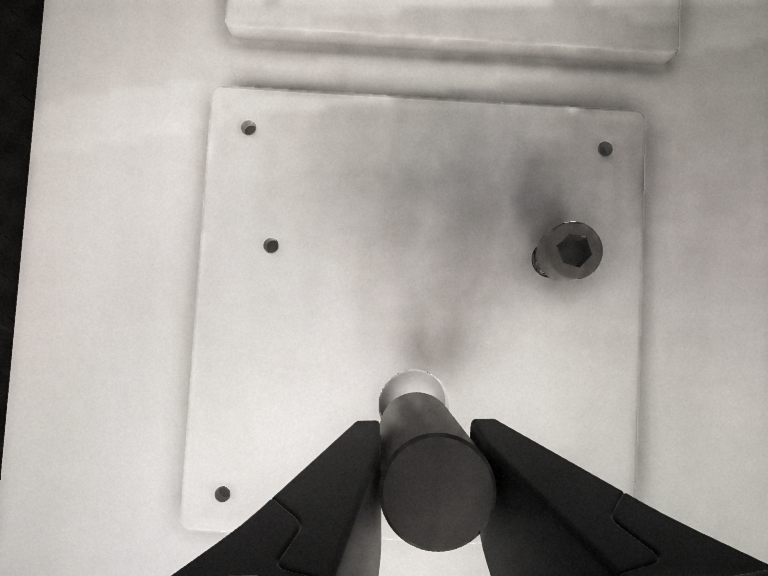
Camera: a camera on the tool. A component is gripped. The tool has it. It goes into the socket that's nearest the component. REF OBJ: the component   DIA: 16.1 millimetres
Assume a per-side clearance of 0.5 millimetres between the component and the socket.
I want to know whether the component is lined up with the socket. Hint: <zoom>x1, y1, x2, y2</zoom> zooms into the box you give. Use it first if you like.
<zoom>310, 290, 530, 510</zoom>
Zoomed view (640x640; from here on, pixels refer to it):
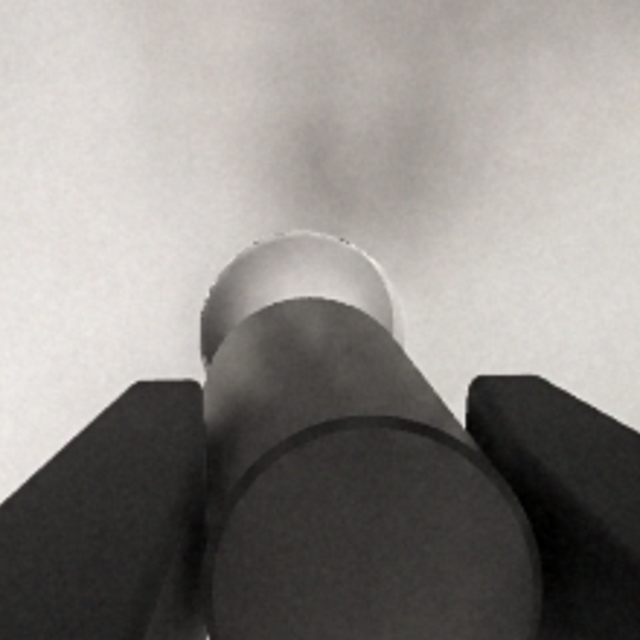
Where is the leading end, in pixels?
(309, 404)
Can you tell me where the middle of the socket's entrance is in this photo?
(302, 334)
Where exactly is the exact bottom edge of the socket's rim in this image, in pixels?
(302, 439)
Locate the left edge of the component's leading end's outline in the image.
(201, 404)
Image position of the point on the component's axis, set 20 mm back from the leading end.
(328, 460)
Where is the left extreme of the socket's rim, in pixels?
(199, 335)
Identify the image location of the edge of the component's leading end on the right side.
(417, 404)
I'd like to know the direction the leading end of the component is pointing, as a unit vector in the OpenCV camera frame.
[-0.01, 0.06, 1.00]
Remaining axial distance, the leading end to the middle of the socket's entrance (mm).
Can't tell exactly when looking along the axis: roughly 6 to 22 mm. A look from the side would settle it.
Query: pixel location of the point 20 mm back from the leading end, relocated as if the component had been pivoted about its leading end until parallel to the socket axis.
(332, 458)
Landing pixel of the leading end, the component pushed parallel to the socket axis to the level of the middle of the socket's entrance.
(294, 370)
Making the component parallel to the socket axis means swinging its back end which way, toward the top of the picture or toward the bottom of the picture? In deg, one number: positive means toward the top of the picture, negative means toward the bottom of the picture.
0
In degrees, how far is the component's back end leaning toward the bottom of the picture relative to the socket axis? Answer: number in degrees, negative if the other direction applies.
0
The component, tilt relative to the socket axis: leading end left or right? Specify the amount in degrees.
1 degree right
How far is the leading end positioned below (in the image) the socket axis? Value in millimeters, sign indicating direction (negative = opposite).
3.0
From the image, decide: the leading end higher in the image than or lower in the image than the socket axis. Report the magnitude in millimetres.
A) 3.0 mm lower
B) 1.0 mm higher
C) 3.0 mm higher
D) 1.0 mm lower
A
